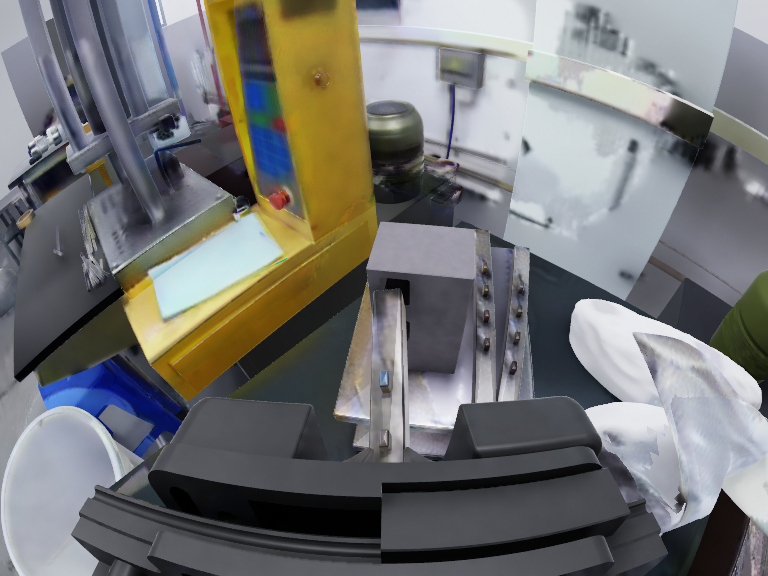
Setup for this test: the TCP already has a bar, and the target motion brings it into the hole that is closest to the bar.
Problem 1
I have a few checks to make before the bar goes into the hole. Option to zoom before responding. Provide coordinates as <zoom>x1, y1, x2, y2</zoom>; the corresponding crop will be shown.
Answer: <zoom>310, 260, 480, 430</zoom>
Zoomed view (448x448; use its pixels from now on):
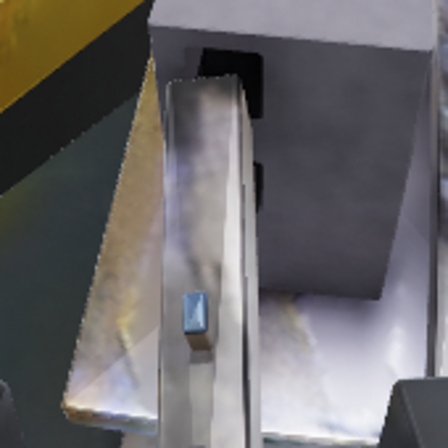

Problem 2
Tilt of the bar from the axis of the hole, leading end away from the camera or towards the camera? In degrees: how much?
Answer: 0°

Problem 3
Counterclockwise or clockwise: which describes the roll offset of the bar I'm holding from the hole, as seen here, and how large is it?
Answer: Counterclockwise, 7°.

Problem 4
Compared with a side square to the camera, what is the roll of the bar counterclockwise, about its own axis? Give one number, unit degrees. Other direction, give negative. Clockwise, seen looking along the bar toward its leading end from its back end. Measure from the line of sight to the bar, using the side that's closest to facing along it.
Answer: 9

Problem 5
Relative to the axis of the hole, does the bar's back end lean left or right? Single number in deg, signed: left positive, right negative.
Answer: -10

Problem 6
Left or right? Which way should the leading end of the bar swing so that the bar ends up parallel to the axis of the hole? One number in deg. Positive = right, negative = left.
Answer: 10

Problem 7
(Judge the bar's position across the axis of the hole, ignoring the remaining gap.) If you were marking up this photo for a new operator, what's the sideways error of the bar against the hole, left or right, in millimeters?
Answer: Left, 2.0 mm

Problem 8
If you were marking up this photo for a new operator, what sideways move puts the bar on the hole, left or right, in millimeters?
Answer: Right, 2.0 mm

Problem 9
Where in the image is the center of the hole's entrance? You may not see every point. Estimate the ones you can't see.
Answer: (224, 84)

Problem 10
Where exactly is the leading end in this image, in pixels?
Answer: (210, 105)

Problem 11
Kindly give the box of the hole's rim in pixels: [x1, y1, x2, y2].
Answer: [182, 45, 263, 120]

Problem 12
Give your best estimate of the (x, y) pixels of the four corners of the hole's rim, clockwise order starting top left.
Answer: (182, 45), (263, 53), (263, 120), (188, 112)

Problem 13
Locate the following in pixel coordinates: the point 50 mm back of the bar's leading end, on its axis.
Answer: (211, 310)

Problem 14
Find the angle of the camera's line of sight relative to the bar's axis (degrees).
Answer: 52°

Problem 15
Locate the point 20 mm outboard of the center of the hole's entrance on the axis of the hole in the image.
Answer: (209, 154)

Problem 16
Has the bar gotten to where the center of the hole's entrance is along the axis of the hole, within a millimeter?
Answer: no

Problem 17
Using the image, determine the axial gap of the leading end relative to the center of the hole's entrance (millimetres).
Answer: 6.4 mm

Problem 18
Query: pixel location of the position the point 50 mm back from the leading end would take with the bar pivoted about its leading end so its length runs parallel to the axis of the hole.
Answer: (166, 303)

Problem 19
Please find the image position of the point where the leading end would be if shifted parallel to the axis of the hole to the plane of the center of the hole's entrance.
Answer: (215, 84)
